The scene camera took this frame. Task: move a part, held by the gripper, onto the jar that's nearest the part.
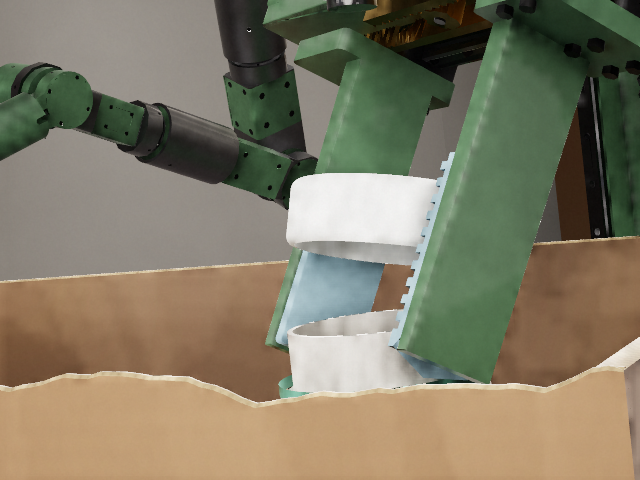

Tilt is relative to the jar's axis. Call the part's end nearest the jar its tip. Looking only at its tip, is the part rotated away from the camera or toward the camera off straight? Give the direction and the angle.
Toward the camera, 10°
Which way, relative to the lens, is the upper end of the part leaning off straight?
Away from the lens
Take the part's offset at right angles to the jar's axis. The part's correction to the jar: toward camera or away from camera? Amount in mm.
Toward camera, 4 mm.
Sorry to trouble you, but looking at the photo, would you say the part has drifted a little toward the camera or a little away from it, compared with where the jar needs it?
away
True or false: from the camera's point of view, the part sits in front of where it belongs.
False
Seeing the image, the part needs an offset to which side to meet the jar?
The left
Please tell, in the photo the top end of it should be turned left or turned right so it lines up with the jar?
left
